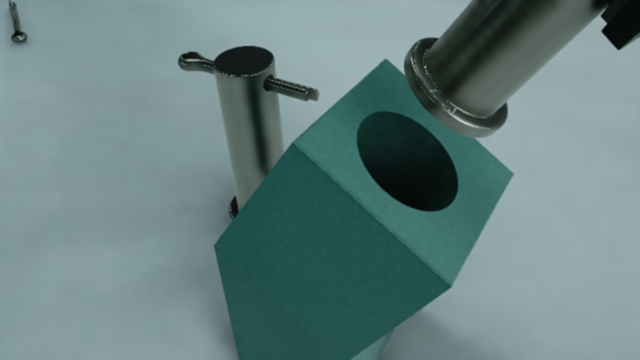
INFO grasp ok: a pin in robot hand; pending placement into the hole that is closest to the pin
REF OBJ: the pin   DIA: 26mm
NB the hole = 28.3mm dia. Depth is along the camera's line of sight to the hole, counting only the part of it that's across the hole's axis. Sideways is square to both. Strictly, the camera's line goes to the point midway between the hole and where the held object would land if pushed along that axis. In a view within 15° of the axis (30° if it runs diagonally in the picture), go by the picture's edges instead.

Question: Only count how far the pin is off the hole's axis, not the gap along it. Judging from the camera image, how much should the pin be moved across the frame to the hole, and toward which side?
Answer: 3.8 mm toward the right
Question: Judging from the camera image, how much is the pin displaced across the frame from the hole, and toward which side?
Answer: 3.8 mm toward the left
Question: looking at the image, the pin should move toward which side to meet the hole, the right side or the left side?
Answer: the right side
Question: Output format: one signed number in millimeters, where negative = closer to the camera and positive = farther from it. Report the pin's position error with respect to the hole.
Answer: 4.3
